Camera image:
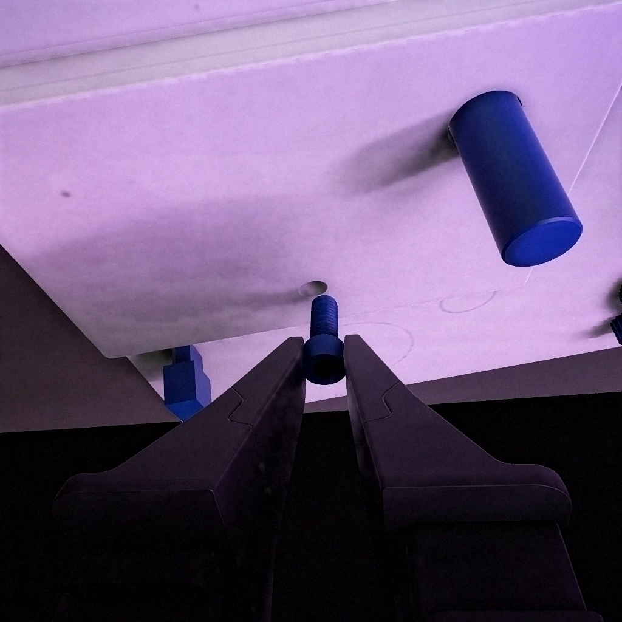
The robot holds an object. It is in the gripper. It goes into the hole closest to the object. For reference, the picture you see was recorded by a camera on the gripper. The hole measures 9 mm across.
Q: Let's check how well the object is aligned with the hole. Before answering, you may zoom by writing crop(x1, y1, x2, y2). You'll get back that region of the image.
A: crop(280, 240, 460, 420)
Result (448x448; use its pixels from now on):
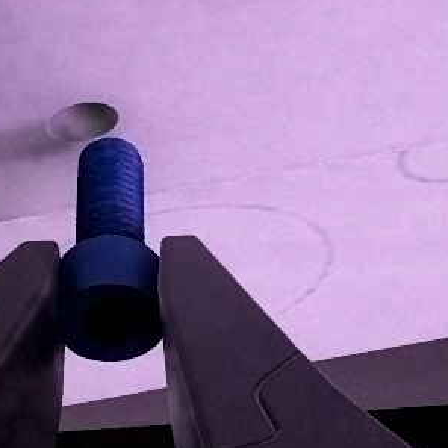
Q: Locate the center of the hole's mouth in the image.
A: (82, 123)
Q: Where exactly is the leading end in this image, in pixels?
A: (110, 162)
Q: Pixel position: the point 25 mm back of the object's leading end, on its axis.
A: (112, 305)
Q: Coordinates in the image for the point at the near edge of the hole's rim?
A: (78, 104)
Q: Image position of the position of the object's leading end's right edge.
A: (143, 158)
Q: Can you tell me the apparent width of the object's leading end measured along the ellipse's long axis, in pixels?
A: 65 px
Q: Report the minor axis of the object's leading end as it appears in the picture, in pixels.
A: 50 px
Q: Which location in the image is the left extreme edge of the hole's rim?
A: (47, 130)
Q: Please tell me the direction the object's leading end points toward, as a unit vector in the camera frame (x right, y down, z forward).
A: [0.01, -0.65, 0.76]
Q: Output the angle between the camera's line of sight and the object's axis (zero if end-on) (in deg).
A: 40°
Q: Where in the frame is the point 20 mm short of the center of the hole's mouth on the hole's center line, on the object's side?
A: (109, 262)
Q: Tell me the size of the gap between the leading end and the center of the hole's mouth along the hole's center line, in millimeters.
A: 6.4 mm
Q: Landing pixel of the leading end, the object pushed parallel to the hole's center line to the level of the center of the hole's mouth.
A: (102, 119)
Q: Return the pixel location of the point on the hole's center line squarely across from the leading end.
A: (90, 166)
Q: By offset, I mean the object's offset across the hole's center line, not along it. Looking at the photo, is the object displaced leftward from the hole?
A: No
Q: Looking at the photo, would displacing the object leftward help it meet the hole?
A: Yes
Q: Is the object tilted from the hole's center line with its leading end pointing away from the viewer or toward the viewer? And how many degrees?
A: away, 21°
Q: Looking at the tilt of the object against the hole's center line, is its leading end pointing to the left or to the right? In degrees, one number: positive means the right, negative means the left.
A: +7
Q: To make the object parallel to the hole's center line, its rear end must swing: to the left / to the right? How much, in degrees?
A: right, 7°
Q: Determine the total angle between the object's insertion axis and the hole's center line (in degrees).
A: 22°
